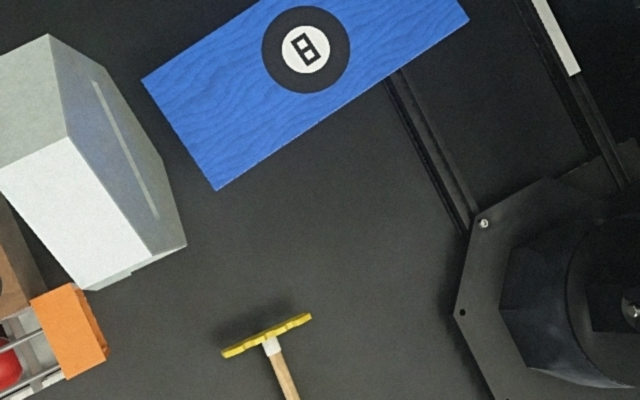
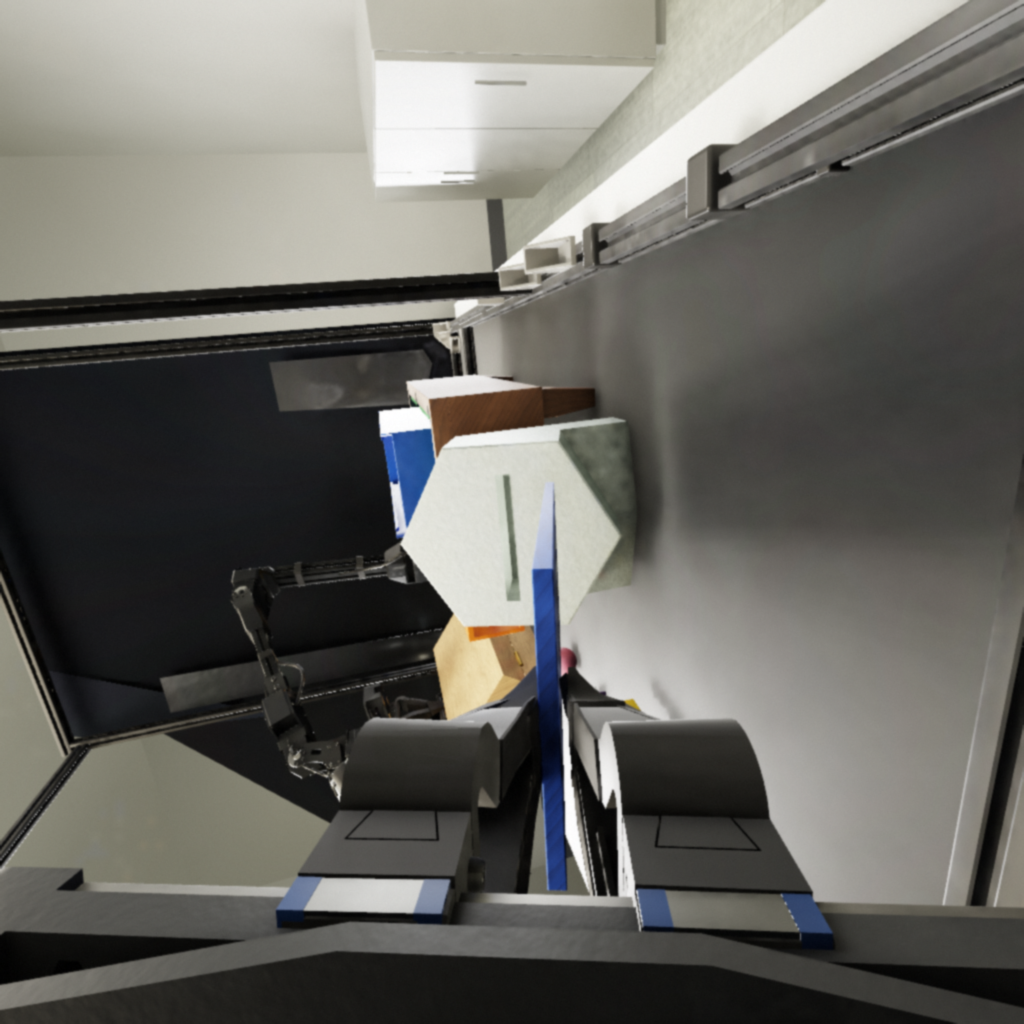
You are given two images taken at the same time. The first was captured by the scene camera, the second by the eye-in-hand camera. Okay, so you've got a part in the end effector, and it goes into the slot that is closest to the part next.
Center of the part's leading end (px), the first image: [178, 135]
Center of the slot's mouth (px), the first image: [126, 150]
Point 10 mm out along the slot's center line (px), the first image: [141, 142]
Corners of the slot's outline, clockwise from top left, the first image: [90, 79], [96, 82], [161, 219], [156, 219]
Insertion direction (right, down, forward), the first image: [-0.90, 0.43, 0.01]
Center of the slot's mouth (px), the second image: [508, 540]
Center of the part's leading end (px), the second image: [552, 551]
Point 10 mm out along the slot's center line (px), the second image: [506, 545]
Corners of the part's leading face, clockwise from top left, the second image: [545, 482], [554, 481], [559, 618], [551, 618]
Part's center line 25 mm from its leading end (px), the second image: [552, 562]
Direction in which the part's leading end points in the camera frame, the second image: [0.08, -0.16, 0.98]
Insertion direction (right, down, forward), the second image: [0.11, -0.31, 0.94]
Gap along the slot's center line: 25.3 mm
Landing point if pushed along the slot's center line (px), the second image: [554, 536]
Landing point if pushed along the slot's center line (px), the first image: [142, 153]
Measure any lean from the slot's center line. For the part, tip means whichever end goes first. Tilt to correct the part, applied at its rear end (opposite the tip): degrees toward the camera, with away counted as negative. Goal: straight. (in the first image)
4°
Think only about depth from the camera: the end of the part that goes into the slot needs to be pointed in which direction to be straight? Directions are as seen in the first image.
Away from the camera
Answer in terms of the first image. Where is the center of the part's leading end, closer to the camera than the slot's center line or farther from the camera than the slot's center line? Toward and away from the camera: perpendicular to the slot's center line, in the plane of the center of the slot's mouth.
Farther
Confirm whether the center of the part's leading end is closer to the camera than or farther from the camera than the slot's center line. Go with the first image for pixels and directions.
Farther
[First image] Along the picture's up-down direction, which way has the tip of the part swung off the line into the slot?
Downward
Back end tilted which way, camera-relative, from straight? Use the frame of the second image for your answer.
Toward the camera.
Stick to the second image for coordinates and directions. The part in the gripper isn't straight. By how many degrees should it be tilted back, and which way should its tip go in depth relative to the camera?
9°, tip toward the camera
